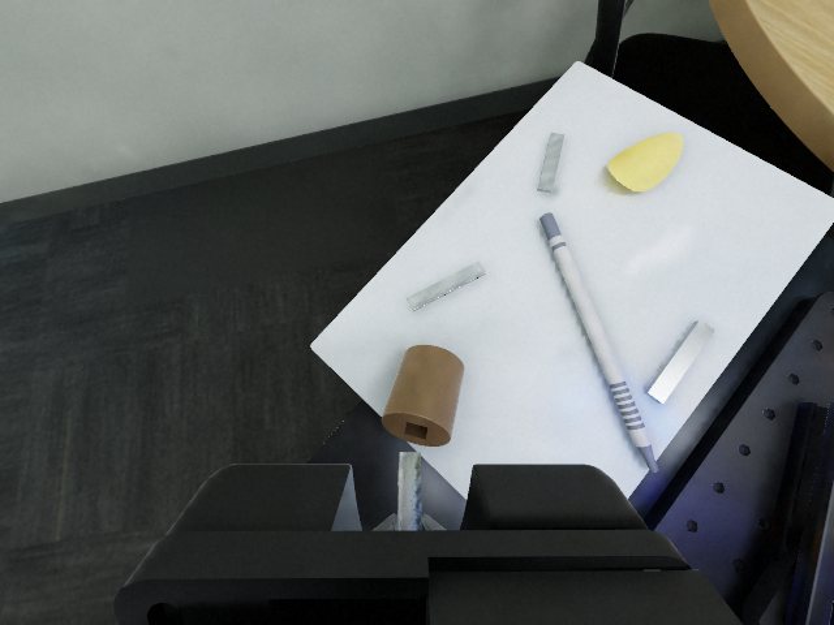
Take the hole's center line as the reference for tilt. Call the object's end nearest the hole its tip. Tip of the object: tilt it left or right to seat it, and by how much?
Right by 15°

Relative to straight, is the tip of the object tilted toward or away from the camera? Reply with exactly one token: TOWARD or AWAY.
AWAY

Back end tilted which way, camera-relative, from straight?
Toward the camera.

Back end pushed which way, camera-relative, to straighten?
Away from the camera.
